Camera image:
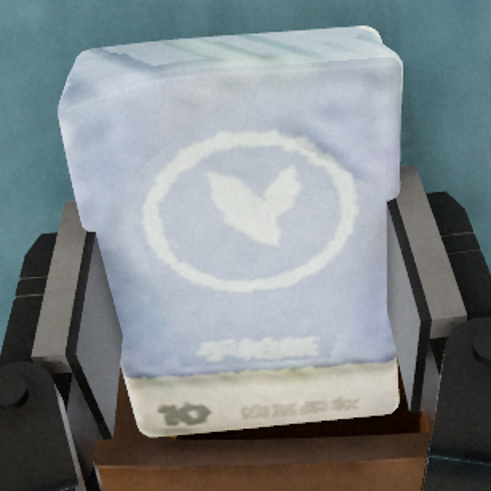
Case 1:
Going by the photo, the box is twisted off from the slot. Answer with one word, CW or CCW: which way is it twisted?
CCW

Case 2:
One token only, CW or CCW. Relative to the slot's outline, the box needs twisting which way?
CW

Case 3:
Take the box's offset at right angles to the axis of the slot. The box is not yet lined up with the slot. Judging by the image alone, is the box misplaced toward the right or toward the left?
Toward the left

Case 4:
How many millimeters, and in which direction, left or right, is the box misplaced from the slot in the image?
7.6 mm, left

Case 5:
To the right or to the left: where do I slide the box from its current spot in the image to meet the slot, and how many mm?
To the right, 7.6 mm

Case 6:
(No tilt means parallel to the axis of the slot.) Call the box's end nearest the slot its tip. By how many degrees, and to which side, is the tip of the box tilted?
3° to the right

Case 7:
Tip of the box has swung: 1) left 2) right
2

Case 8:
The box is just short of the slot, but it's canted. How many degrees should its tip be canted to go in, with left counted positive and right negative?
+3°

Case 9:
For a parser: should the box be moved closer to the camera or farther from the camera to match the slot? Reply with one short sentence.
It should be moved farther from the camera.

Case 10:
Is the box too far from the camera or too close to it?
Too close to the camera, by 3.4 mm.

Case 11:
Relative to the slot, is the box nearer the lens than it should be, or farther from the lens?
Nearer

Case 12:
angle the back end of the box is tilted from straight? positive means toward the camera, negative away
+9°

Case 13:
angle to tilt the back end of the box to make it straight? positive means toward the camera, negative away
-9°
